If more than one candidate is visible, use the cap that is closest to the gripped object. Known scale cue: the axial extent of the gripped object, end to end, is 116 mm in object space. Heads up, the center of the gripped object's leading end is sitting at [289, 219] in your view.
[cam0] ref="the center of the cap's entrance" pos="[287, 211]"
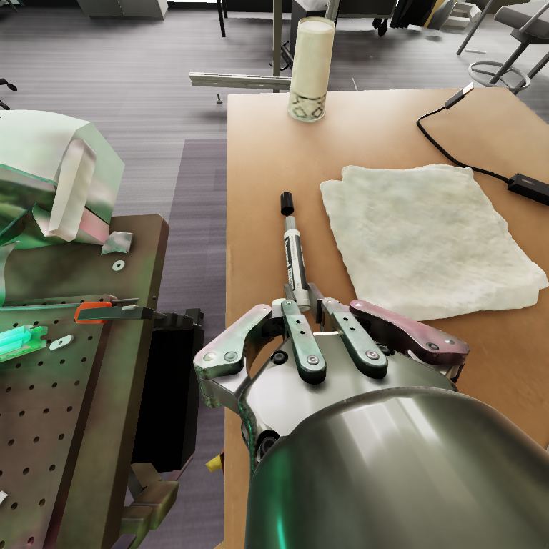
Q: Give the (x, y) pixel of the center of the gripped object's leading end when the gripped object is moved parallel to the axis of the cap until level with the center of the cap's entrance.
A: [289, 210]
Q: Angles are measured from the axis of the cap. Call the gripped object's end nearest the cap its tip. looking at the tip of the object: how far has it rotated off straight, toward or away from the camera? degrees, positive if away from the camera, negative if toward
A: +8°
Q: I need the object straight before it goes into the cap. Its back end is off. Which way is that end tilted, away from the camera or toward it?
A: Toward the camera.
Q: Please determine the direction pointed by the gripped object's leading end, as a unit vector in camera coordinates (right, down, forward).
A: [-0.05, -0.86, 0.50]
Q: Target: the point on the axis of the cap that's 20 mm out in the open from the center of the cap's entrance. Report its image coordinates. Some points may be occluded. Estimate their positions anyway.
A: [288, 223]
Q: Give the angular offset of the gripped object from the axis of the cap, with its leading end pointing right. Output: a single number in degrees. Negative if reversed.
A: -2
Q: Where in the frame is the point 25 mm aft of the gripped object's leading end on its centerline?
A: [291, 234]
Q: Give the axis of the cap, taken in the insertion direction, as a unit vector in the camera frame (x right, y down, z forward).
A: [-0.04, -0.92, 0.38]
